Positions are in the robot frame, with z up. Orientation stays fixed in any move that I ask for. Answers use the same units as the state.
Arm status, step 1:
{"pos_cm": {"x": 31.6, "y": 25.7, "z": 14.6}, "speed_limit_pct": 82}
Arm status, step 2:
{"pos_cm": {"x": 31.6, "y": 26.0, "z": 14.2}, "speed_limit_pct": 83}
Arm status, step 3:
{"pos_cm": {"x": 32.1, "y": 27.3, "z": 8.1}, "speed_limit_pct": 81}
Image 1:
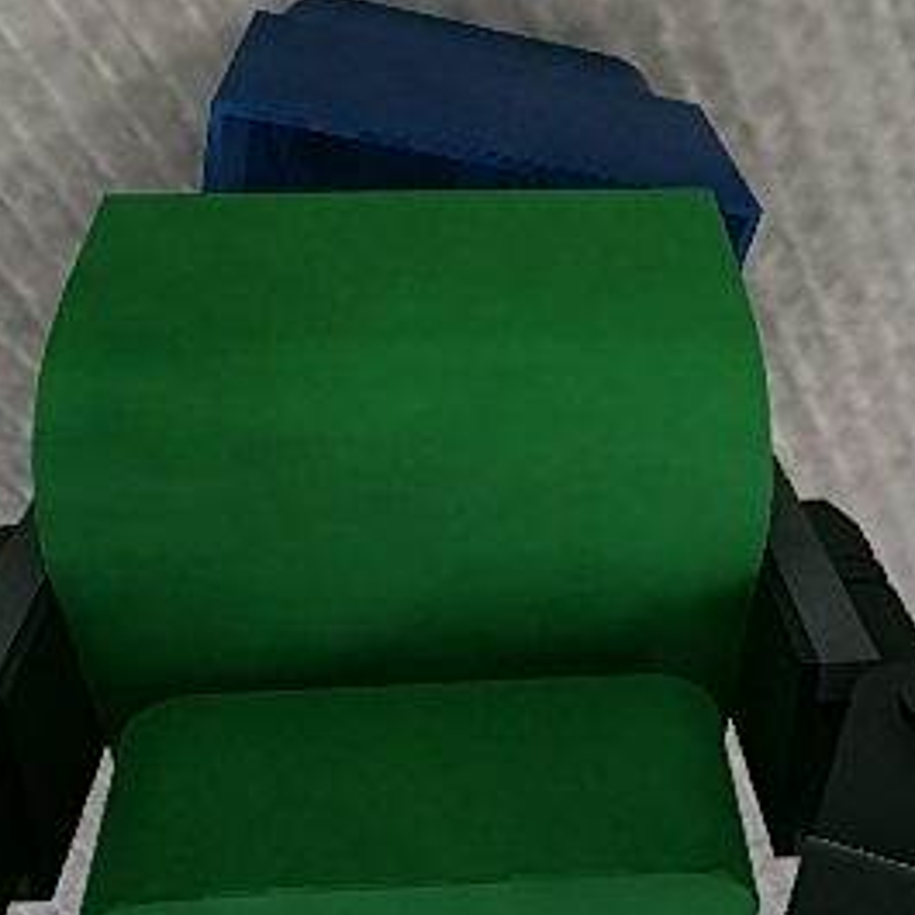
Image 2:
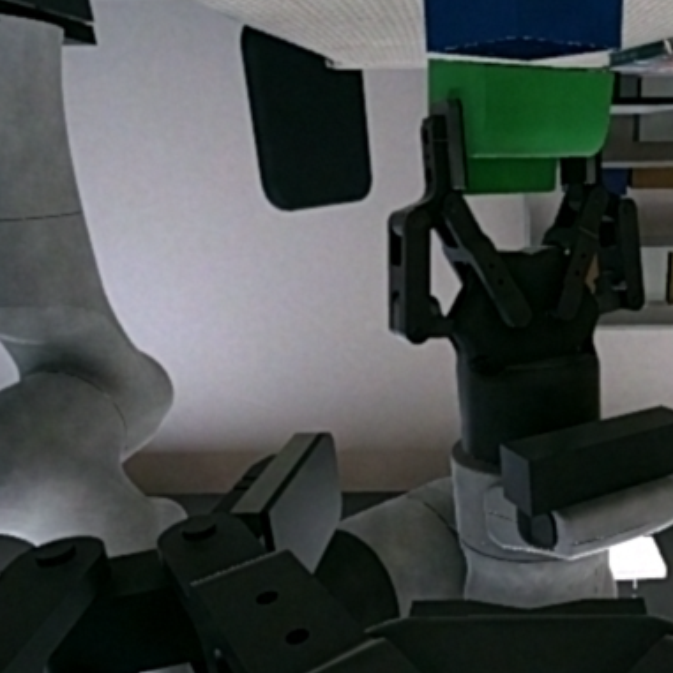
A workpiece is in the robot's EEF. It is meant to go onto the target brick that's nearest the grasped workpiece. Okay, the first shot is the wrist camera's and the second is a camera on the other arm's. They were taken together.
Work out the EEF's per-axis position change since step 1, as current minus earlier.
{"x": 0.5, "y": 1.6, "z": -6.5}
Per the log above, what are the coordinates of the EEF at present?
{"x": 32.1, "y": 27.3, "z": 8.1}
